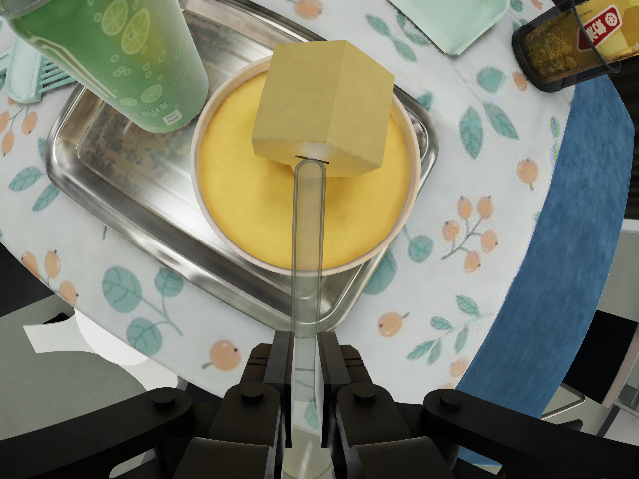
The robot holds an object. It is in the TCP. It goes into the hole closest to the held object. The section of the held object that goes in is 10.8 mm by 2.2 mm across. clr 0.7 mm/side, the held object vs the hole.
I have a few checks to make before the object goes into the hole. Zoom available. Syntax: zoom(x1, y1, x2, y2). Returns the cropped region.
zoom(200, 130, 360, 290)
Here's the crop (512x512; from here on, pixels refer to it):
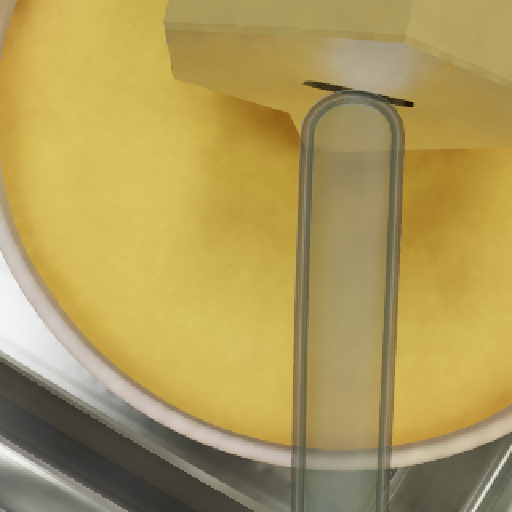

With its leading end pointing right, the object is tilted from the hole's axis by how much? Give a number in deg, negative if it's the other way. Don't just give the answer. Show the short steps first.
Leading end at [354, 90]
30 mm back along its center line: [344, 379]
If it were straight, that would be at [301, 374]
The difference has a component of 42.7 px right
At about 9.73 px/mm, that's 42.7 / 9.73 = 4.4 mm
Its rear end leans asin(4.4 / 30) = 8° that way, so its leading end points left
So: -8

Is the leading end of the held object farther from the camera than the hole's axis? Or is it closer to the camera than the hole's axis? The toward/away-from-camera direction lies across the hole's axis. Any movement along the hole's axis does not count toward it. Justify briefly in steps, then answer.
Leading end at [354, 90], hole at [359, 93]
Gap along the axis ≈ 0.3 mm
Pushed straight in, it lands at [354, 88]
Its miss has a component of 5.0 px closer to the camera
Scale that way ≈ 1.98 px/mm
Offset = 5.0 / 1.98 = 2.5 mm
So: Closer

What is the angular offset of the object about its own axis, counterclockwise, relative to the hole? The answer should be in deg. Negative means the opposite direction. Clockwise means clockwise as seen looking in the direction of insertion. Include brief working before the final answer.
Across its leading end, its midline runs from [317, 90] to [391, 91]
Matched to the hole, that would run from [317, 88] to [391, 93]
So it's rolled about 13° counterclockwise
So: 13

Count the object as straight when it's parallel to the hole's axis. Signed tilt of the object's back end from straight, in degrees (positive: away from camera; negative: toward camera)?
-2°

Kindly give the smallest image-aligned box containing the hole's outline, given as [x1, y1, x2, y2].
[303, 80, 415, 107]

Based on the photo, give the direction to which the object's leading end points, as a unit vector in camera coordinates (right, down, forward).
[0.03, -1.00, -0.03]

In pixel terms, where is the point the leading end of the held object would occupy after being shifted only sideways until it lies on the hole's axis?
[359, 96]
